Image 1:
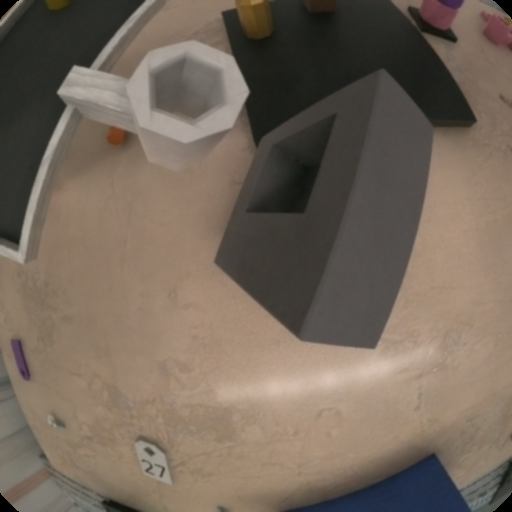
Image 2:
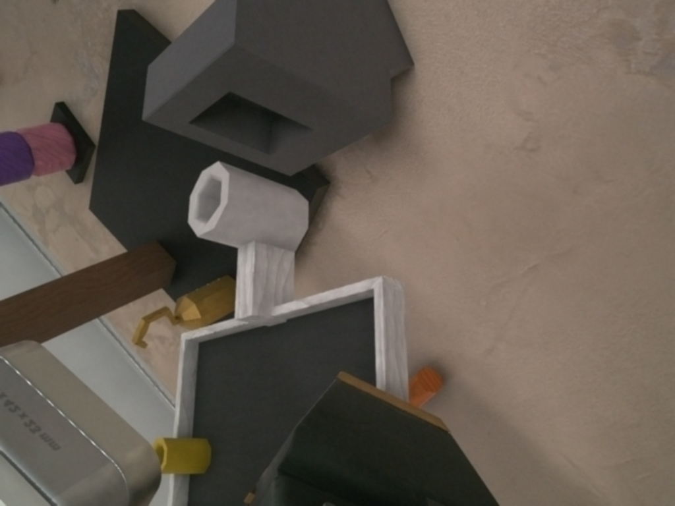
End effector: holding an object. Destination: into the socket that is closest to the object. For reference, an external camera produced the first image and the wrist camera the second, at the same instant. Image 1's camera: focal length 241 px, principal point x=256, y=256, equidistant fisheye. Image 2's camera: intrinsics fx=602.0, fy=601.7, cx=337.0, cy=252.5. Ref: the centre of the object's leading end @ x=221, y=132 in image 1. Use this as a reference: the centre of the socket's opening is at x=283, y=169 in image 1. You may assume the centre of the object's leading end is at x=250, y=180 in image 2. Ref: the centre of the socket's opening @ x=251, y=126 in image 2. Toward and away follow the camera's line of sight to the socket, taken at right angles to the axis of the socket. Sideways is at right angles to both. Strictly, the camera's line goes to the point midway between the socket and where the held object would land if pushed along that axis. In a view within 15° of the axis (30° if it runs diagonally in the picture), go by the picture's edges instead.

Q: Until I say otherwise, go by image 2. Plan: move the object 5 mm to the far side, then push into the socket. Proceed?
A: Not yet. That move goes the wrong way. Move the object 5 mm to the near side. Then push it straight in.
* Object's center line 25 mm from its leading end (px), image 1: x=154, y=105
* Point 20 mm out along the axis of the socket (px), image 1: x=232, y=143
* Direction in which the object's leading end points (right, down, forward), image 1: [0.86, 0.30, 0.41]
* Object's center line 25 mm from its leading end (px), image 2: x=248, y=233
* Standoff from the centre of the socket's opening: 25 mm
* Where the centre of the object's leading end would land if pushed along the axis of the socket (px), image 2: x=253, y=131
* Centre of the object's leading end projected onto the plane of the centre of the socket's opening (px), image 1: x=282, y=162
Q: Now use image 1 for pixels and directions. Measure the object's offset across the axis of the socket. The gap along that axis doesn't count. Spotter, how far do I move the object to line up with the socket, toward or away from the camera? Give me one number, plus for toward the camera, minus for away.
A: +4 mm
